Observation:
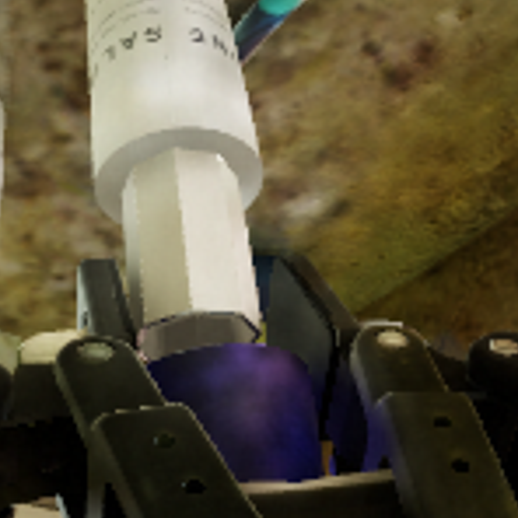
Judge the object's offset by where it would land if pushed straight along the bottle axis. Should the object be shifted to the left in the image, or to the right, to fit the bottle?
It should be shifted to the left.
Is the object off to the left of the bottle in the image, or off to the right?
It's off to the right.
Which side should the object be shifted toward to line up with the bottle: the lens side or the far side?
the lens side
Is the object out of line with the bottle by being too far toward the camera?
No
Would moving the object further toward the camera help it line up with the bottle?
Yes
